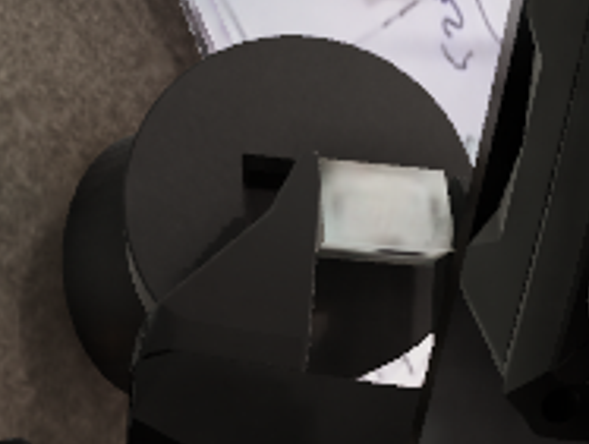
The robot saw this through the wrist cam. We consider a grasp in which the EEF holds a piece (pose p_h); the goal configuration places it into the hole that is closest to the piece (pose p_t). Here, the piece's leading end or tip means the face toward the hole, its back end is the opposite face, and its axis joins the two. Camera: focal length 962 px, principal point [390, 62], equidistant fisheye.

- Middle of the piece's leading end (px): [370, 224]
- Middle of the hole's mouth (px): [306, 199]
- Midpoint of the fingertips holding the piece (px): [379, 188]
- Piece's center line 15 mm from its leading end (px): [385, 207]
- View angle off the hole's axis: 18°
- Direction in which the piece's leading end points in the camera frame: [-0.20, 0.37, 0.91]
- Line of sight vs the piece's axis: 16°
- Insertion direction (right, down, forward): [-0.23, 0.40, 0.89]
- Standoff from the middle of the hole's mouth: 7.3 mm
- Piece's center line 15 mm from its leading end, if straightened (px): [387, 204]
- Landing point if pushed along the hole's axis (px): [363, 232]

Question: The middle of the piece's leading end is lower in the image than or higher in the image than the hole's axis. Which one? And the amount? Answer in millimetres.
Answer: Lower, 6.5 mm
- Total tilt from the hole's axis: 3°
